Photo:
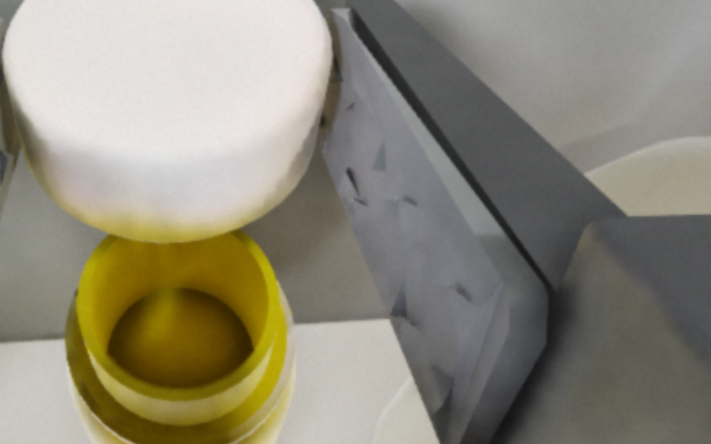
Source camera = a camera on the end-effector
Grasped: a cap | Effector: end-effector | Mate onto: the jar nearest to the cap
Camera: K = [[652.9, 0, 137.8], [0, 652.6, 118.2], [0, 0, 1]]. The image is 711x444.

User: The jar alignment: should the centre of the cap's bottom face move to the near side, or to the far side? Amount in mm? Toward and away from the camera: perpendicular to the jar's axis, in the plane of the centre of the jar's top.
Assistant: near side, 9.4 mm
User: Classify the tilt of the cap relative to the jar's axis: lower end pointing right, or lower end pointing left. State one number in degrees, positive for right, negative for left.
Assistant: -1
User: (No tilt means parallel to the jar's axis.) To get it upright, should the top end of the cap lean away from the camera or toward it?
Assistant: toward
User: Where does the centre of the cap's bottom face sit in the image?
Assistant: (166, 123)
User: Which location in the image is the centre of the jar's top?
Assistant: (177, 295)
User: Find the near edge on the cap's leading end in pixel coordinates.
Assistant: (172, 250)
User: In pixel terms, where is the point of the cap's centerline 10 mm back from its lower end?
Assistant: (165, 55)
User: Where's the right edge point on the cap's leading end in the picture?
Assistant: (312, 118)
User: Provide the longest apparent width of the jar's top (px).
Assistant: 203 px
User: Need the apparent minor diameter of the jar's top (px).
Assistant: 191 px
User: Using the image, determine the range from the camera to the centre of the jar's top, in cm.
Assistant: 8.7 cm
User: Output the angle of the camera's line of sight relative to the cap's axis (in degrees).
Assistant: 41 deg
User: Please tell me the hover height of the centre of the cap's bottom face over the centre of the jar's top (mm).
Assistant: 23.7 mm
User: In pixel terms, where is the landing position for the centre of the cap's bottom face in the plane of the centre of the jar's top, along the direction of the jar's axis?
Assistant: (172, 231)
